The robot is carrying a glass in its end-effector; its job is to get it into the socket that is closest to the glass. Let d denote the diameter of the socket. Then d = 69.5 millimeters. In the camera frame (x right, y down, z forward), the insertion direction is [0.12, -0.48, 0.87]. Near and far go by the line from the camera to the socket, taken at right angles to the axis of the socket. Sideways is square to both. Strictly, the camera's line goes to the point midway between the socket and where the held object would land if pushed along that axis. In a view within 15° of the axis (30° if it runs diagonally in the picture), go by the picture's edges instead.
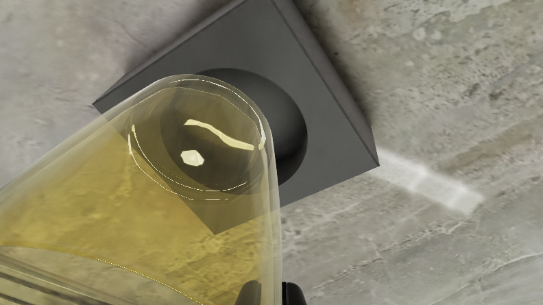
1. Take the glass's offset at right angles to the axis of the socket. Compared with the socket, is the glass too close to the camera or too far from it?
Too close
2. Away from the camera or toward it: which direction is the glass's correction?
Away from the camera.
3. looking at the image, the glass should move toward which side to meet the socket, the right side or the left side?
the right side
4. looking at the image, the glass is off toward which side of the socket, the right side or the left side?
the left side
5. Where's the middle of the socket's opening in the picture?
x=232, y=137
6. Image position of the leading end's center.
x=200, y=139
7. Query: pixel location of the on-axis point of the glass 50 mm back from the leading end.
x=157, y=230
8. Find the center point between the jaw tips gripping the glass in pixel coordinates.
x=271, y=302
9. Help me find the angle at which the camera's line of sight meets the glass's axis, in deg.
38°
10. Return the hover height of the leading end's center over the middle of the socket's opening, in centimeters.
1.62 cm
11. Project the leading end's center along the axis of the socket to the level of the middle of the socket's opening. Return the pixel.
x=210, y=120
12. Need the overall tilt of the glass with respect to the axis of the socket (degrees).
1°
